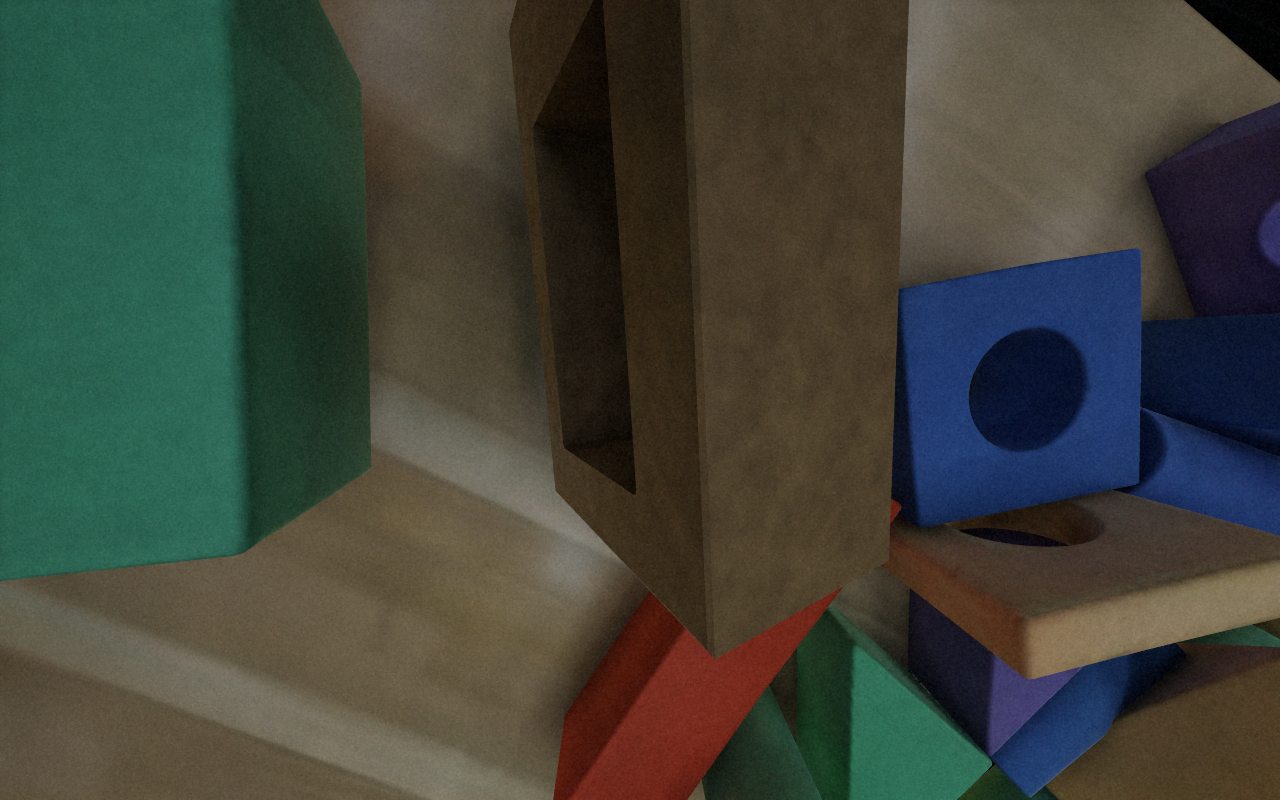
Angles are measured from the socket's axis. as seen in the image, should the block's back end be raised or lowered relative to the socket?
it should be lowered.

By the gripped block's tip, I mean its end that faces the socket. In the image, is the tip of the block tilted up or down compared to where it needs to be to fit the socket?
down

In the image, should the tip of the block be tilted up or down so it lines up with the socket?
up

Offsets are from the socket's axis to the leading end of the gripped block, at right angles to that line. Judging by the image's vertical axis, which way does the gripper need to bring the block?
Down

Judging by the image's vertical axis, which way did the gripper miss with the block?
Up

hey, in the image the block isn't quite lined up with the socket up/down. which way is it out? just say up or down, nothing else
up

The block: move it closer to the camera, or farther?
Farther

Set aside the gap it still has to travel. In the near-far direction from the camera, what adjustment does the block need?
Move it farther from the camera.

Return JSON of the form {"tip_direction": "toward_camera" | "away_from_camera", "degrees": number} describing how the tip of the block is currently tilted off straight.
{"tip_direction": "toward_camera", "degrees": 12}
